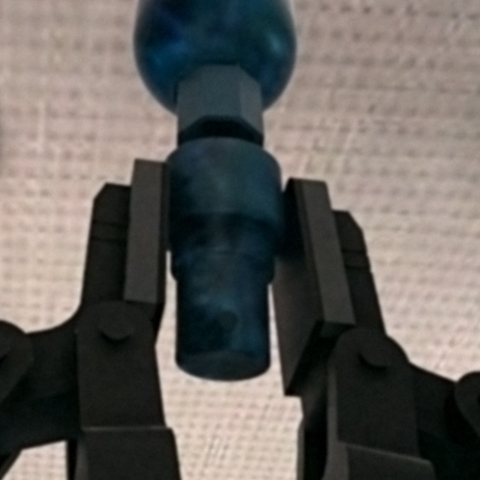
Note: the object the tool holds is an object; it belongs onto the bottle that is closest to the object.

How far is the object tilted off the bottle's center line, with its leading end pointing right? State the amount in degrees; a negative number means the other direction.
3
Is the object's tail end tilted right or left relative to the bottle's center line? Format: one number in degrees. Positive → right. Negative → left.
-3
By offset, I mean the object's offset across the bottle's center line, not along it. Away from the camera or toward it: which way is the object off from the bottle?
away
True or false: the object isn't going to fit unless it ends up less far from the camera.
True
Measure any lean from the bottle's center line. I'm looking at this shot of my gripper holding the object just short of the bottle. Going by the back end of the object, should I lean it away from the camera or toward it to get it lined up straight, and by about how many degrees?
Toward the camera, 12°
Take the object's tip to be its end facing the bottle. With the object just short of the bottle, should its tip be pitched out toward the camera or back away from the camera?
Back away from the camera
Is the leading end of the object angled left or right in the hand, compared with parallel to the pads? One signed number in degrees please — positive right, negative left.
0
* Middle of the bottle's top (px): [219, 149]
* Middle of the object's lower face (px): [222, 169]
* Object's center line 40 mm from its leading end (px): [217, 356]
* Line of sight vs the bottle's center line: 43 degrees
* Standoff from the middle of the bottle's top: 3.6 mm
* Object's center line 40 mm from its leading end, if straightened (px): [229, 332]
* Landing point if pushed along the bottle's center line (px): [221, 157]
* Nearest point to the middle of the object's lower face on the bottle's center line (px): [220, 161]
